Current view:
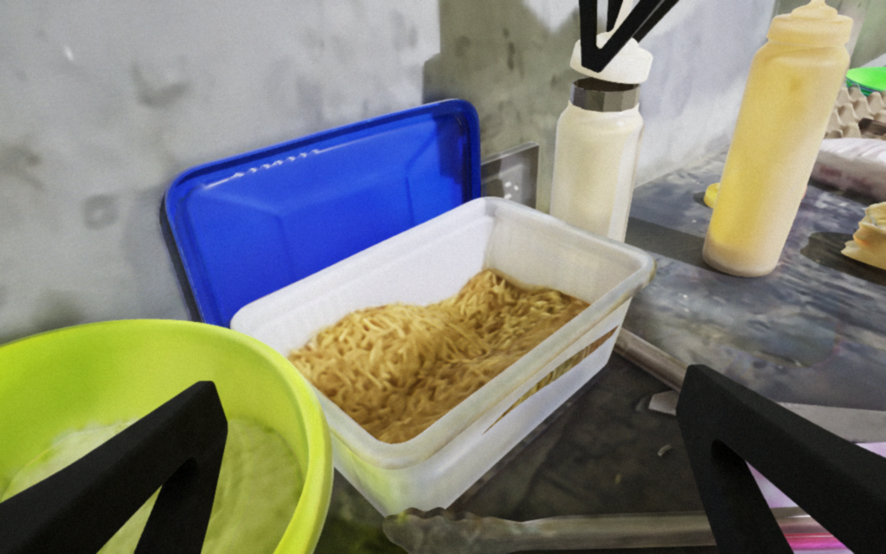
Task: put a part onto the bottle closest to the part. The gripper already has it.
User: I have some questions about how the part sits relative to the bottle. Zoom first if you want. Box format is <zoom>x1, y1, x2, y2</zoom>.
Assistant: <zoom>530, 0, 680, 150</zoom>
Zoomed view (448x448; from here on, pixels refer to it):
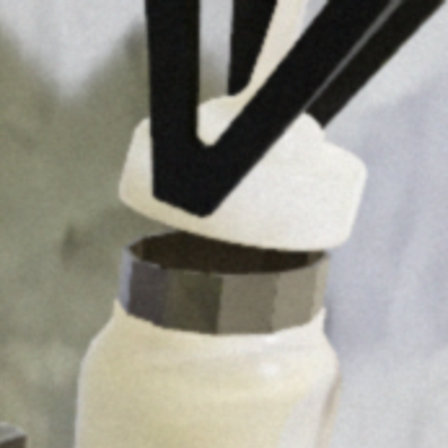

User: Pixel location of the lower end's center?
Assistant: [231, 216]

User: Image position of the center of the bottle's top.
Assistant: [224, 250]

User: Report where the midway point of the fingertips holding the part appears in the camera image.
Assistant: [216, 188]

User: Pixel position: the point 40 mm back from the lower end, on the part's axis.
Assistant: [280, 40]

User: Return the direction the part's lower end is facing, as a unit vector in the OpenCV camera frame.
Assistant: [-0.12, 0.81, 0.58]

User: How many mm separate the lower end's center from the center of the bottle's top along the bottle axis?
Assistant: 8.3 mm

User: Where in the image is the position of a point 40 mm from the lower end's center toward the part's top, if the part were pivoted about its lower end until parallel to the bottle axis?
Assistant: [253, 38]

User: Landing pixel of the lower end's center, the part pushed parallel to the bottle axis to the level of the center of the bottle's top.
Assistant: [227, 250]

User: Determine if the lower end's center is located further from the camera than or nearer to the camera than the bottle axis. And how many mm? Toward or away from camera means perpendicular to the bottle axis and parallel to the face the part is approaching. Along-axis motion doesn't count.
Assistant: Unclear from this view: probably between 4.0 mm nearer and 8.0 mm further. I'd look again from closer, or from another side.

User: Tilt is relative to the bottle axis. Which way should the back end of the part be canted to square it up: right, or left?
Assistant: It should be canted left.

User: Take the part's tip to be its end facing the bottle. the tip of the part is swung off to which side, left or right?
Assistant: left

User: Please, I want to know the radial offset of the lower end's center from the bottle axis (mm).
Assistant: 0.7 mm
